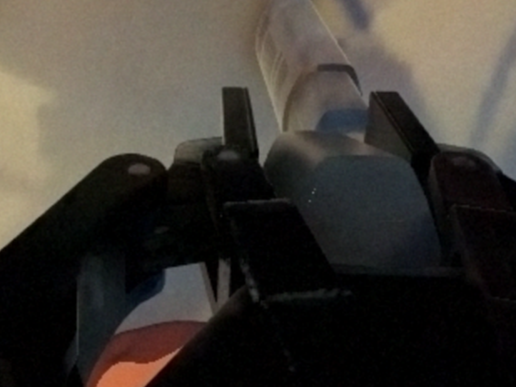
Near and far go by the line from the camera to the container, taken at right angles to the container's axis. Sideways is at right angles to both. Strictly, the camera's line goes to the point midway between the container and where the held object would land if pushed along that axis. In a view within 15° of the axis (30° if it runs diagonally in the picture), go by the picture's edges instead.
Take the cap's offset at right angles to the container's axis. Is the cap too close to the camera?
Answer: Yes.

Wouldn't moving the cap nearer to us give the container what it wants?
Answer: No

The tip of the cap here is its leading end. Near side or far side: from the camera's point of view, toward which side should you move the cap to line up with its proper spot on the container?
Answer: Far side

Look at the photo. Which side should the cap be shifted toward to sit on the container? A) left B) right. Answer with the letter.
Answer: B

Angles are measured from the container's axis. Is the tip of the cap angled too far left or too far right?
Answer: Too far left

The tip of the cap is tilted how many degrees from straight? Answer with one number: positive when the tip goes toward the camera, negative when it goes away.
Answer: -26°
